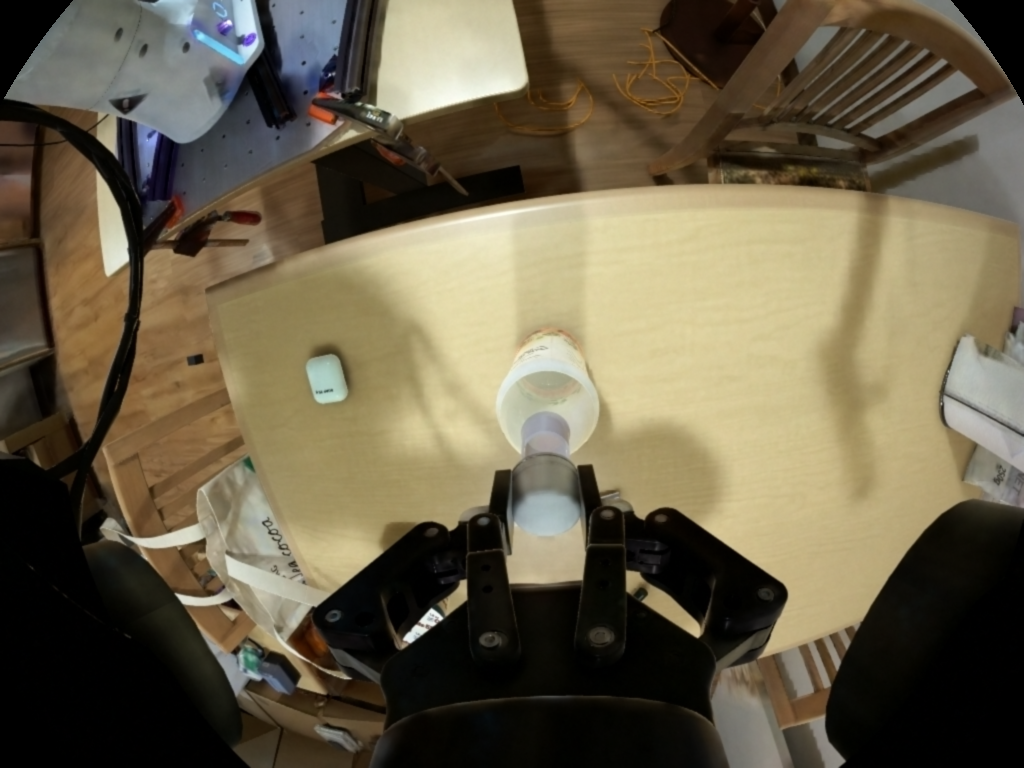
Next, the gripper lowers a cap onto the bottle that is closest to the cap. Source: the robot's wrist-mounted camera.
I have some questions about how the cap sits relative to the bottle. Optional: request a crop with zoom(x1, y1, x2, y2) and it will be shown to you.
zoom(470, 380, 610, 520)
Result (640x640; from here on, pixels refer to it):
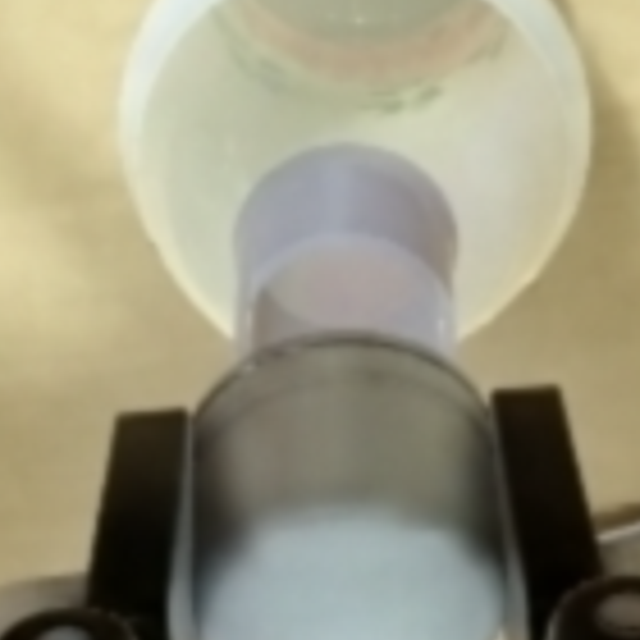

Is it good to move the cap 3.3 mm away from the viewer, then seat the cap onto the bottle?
Not yet. That move goes the wrong way. Tilt the cap's rear end 3° to the left and 11° toward the viewer, pivoting on its leading end. Move the cap 3.3 mm toward the viewer. Then guide it straight on.
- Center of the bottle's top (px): [345, 335]
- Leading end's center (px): [338, 446]
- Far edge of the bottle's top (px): [341, 433]
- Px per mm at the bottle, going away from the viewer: 8.1
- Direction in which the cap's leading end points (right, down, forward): [0.04, -0.47, 0.88]
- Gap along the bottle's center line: 18.6 mm
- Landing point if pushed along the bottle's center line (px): [343, 361]
